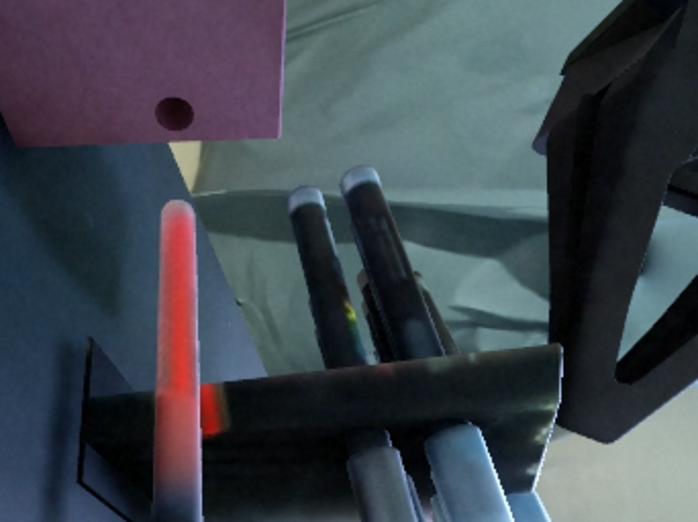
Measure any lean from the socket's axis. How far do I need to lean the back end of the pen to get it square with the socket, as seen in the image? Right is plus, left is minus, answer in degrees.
-4°

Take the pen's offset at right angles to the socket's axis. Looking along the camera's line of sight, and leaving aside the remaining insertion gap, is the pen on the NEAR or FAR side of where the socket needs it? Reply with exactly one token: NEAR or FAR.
FAR

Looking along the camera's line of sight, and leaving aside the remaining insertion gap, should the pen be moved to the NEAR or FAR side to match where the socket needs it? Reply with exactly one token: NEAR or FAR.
NEAR

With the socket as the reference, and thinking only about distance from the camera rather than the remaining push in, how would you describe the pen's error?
Further from the camera than the target

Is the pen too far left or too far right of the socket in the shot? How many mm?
Right, 2.9 mm

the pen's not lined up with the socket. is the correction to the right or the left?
to the left

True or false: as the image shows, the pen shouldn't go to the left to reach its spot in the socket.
False
